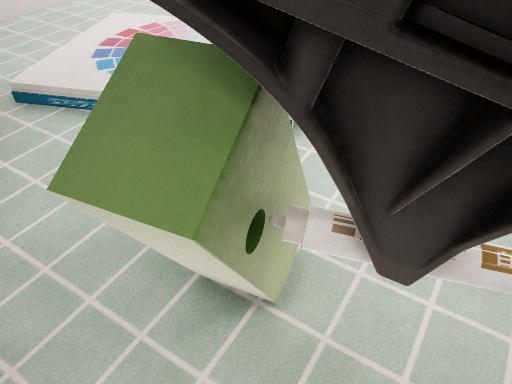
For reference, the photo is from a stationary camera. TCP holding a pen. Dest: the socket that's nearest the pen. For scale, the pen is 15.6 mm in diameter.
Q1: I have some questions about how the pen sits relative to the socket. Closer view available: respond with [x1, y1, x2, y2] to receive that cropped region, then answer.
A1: [190, 130, 380, 320]
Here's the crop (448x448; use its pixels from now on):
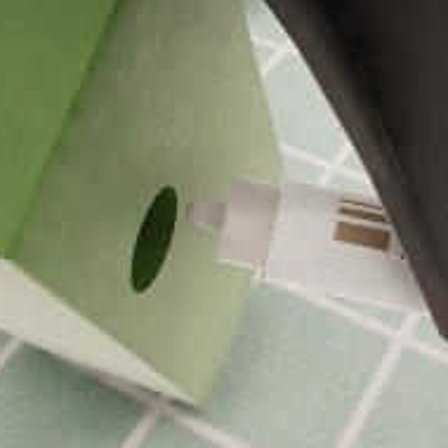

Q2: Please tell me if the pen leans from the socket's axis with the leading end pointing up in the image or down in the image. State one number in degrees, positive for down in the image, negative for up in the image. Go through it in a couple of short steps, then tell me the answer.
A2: Leading end at (186,209)
20 mm back along its center line: (317,237)
If it were straight, that would be at (313,247)
The difference has a component of 11.8 px up in the image
At about 6.82 px/mm, that's 11.8 / 6.82 = 1.7 mm
Its back end leans asin(1.7 / 20) = 5° that way, so its leading end points down in the image
Answer: 5

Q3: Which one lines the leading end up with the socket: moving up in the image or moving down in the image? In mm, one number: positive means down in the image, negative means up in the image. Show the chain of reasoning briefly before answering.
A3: Leading end at (186,209), socket at (155,239)
Gap along the axis ≈ 2.7 mm
Pushed straight in, it lands at (169,204)
Its miss has a component of 38.2 px up in the image
Scale that way ≈ 6.64 px/mm
Offset = 38.2 / 6.64 = 5.8 mm
Answer: 5.8

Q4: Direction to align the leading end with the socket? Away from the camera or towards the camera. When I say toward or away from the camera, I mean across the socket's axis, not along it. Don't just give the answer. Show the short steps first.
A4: Leading end at (186,209), socket at (155,239)
Gap along the axis ≈ 2.7 mm
Pushed straight in, it lands at (169,204)
Its miss has a component of 3.9 px away from the camera
Scale that way ≈ 1.97 px/mm
Offset = 3.9 / 1.97 = 2.0 mm
Answer: towards

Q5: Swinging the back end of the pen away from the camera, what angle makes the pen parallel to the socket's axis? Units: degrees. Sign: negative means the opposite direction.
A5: -13

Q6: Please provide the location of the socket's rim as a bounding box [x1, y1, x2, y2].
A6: [130, 185, 177, 293]

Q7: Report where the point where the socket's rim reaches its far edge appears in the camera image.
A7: (170,243)

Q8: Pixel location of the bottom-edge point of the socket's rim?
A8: (138,293)

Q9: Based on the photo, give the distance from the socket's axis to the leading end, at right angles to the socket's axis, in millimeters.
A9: 6.1 mm
